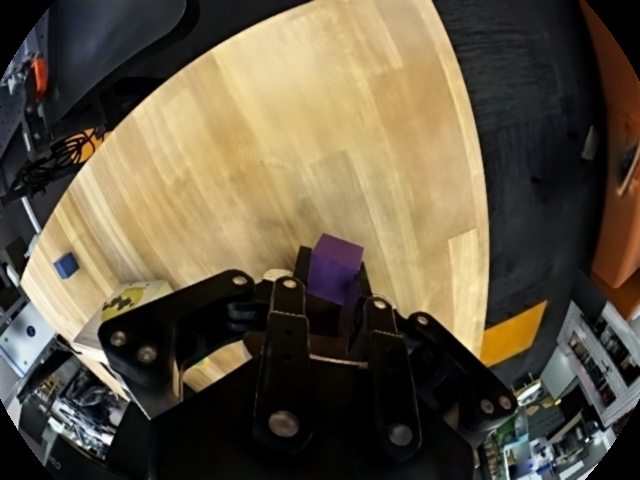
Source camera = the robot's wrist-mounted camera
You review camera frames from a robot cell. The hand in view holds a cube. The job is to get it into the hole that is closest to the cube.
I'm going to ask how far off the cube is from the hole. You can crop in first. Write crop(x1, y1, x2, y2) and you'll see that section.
crop(240, 230, 380, 370)
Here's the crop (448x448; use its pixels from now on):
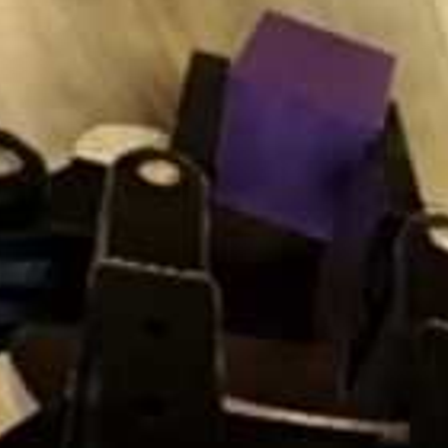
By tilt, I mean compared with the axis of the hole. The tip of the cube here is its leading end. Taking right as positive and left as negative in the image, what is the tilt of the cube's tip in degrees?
-7°
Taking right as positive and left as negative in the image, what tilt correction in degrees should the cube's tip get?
7°
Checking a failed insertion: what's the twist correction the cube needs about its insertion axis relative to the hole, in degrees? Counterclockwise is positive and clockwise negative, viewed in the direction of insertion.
13°
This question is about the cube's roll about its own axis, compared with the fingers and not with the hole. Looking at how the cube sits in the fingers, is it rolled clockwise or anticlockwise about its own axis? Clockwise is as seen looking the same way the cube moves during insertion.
Clockwise
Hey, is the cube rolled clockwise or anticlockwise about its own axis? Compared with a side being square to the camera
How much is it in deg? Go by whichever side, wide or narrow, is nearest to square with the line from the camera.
1 deg clockwise
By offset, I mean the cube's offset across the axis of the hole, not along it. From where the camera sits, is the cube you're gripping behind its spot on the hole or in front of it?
Behind
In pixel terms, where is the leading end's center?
(279, 177)
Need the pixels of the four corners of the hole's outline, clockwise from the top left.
(187, 219), (326, 235), (331, 344), (170, 326)
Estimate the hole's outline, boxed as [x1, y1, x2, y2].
[170, 219, 331, 344]
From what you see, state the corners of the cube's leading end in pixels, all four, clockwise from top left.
(233, 117), (354, 162), (331, 245), (192, 193)
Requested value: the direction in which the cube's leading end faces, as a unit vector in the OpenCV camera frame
[-0.25, 0.84, 0.48]
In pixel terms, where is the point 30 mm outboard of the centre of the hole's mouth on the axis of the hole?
(278, 150)
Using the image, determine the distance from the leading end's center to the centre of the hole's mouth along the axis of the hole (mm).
14.0
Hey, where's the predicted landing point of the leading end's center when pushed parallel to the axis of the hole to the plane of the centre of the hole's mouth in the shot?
(268, 232)
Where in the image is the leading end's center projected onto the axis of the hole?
(264, 223)
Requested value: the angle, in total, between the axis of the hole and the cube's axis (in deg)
7
